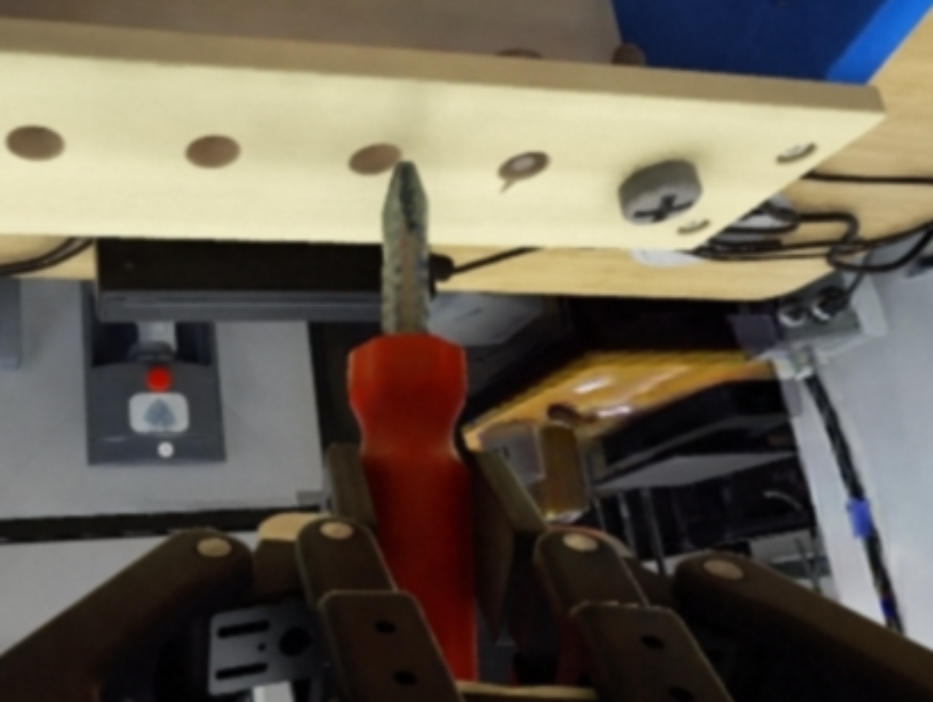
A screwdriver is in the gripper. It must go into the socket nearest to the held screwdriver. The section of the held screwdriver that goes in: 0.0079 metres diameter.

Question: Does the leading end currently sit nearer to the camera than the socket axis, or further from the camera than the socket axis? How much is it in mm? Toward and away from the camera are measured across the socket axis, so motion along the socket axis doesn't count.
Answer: Nearer, 1.7 mm

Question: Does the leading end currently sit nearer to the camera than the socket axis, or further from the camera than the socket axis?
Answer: Nearer

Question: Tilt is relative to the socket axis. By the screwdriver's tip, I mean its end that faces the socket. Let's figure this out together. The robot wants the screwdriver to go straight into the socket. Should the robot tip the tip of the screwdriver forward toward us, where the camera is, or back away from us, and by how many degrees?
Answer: Forward toward us, 9 degrees.

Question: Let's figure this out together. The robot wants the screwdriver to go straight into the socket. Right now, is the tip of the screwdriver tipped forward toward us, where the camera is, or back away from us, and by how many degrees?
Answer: Back away from us, 9 degrees.

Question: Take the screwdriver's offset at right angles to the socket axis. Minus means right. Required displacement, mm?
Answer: 6.7 mm

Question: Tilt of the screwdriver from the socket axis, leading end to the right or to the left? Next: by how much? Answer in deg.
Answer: Right, 7°

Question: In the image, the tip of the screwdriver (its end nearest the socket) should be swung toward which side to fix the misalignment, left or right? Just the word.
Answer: left

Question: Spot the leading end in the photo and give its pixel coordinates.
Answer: (404, 165)

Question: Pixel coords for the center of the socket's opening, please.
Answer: (375, 160)

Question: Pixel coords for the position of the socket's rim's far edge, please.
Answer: (377, 173)

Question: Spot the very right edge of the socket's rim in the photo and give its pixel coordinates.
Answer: (400, 154)

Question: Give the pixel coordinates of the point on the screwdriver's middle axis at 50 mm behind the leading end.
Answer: (406, 351)

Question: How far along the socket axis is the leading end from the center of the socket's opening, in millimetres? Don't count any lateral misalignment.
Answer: 4.1 mm
